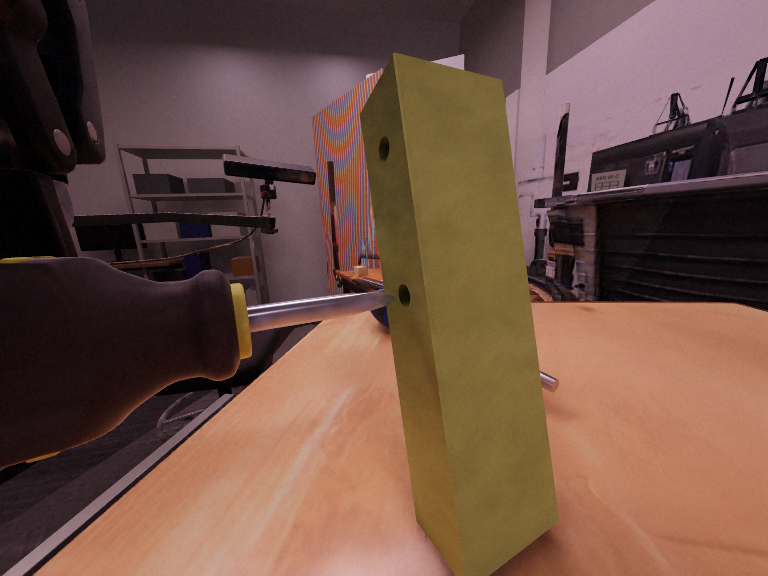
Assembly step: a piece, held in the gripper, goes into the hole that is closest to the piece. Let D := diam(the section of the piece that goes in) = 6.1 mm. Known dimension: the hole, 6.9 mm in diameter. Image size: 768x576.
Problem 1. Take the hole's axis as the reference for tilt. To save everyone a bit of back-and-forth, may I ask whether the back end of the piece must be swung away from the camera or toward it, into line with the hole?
Away

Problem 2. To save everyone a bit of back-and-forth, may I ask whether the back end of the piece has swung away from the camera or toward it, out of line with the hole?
Toward

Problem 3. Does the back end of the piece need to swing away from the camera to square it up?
Yes
